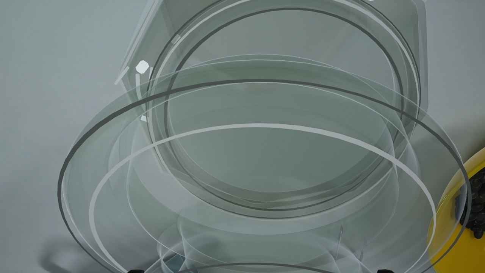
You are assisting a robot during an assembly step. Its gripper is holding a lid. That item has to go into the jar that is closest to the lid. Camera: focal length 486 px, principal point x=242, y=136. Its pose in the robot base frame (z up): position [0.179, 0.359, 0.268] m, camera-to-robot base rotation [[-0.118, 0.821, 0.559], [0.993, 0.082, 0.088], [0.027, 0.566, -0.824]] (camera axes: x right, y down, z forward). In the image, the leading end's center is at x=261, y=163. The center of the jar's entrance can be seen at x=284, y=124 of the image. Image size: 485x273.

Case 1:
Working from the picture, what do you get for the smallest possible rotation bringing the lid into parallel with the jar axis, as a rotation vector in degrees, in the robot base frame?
[-2, -13, 0]
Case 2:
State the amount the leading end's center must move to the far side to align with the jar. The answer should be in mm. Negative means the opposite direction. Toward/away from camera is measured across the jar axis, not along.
12.0
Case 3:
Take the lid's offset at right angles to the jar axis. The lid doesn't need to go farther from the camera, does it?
Yes, it does.
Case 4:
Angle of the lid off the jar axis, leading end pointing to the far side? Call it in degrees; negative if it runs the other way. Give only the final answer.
-12
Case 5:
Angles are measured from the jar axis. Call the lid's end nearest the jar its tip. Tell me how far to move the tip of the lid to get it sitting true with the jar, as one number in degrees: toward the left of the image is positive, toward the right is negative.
6°
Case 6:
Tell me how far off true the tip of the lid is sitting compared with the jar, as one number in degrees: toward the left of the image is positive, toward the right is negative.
-6°
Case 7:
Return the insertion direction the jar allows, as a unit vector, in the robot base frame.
[0.00, 0.00, -1.00]
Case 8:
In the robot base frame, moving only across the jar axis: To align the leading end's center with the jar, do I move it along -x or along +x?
+x
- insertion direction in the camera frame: [-0.03, -0.57, 0.82]
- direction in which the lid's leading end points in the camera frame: [0.04, -0.73, 0.68]
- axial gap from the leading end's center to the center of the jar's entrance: 35.9 mm
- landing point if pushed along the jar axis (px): x=255, y=98
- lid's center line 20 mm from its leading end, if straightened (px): x=266, y=214
